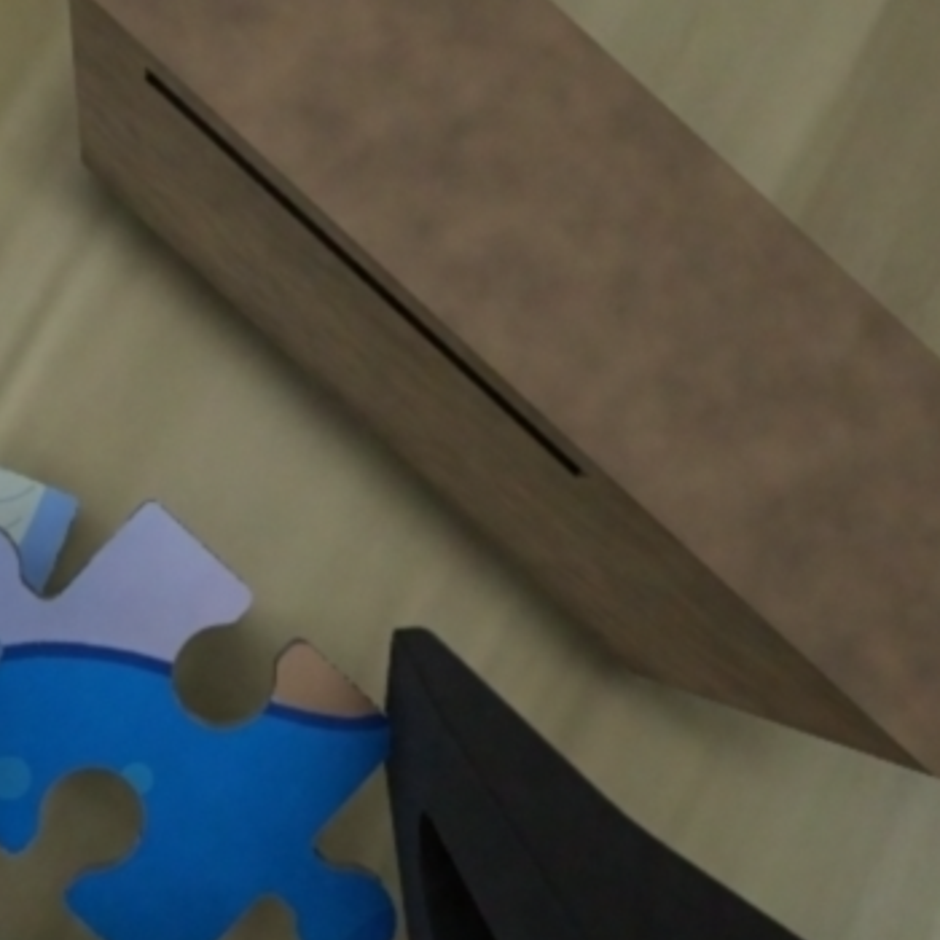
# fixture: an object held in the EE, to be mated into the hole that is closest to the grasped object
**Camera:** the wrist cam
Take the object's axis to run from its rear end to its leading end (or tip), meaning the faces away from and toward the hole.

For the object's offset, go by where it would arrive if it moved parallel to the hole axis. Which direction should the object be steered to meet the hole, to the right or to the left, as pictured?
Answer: It should be steered to the left.
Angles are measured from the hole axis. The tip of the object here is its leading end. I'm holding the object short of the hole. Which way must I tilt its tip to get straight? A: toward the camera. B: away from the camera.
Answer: B
